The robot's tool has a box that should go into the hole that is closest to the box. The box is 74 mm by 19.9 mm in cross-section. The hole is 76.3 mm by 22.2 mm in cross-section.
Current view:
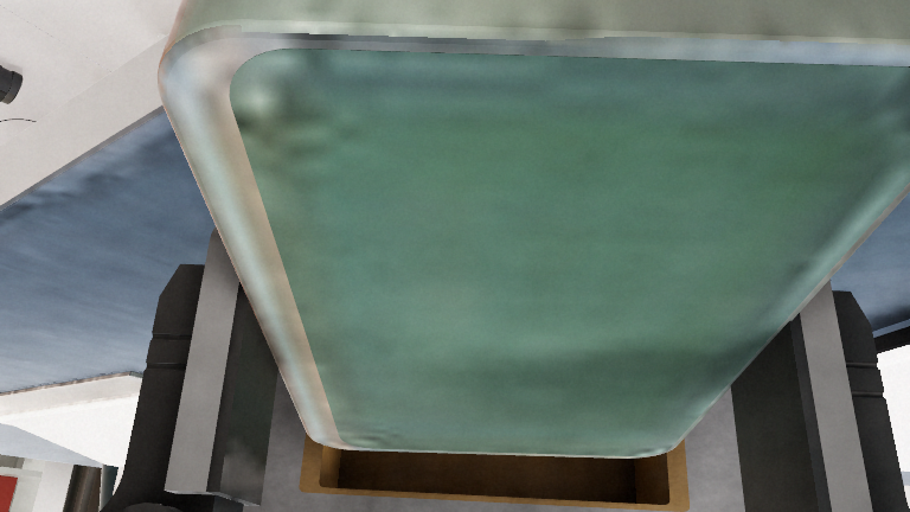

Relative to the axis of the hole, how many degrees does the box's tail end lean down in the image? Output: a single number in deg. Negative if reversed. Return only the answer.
-9

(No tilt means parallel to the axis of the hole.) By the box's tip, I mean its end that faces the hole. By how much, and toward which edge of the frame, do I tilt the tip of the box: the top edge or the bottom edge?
9° toward the top edge

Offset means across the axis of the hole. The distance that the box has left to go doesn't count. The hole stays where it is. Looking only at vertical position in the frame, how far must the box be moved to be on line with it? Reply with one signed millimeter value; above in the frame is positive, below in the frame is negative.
-6.0 mm

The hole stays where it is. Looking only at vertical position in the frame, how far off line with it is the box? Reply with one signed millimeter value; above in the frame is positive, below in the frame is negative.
+6.0 mm

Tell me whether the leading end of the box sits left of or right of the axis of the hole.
Left

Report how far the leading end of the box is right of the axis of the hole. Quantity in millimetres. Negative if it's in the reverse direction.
-1.7

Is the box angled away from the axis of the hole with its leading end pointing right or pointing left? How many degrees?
0°

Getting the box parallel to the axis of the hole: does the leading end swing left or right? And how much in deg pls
0°

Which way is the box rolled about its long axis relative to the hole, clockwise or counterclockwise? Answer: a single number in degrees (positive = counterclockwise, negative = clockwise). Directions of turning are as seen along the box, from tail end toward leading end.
1

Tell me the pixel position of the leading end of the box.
x=489, y=410

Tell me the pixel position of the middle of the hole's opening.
x=495, y=443

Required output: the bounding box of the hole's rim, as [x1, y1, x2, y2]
[318, 385, 670, 505]

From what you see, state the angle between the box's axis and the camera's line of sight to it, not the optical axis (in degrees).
21°

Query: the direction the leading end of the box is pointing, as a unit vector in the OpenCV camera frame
[-0.03, 0.54, 0.84]

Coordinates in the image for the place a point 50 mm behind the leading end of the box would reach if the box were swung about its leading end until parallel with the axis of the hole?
x=510, y=344

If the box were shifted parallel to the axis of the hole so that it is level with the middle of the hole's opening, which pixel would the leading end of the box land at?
x=487, y=416
